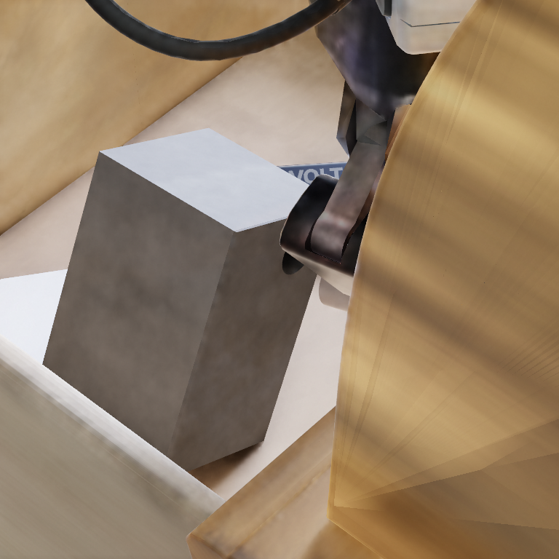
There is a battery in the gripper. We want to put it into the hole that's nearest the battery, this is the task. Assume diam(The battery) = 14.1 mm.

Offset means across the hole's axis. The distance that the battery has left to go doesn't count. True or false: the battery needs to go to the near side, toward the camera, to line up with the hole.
True
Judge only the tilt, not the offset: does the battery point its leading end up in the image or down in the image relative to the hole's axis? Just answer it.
Down
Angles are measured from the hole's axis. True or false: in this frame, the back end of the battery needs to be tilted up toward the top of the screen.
False
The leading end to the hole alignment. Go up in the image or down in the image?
Up
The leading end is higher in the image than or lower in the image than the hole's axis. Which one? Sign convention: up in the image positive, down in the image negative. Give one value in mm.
-3.8
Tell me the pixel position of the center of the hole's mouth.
(299, 251)
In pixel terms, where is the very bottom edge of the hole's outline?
(285, 273)
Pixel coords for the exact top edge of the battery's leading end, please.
(334, 260)
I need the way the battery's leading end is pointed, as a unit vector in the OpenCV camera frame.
[-0.83, -0.26, 0.50]
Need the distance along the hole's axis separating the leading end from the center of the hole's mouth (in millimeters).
11.2 mm
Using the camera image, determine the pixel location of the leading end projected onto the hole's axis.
(327, 267)
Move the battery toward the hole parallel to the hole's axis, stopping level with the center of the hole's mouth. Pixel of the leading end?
(299, 265)
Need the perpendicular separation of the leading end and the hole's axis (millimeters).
6.2 mm
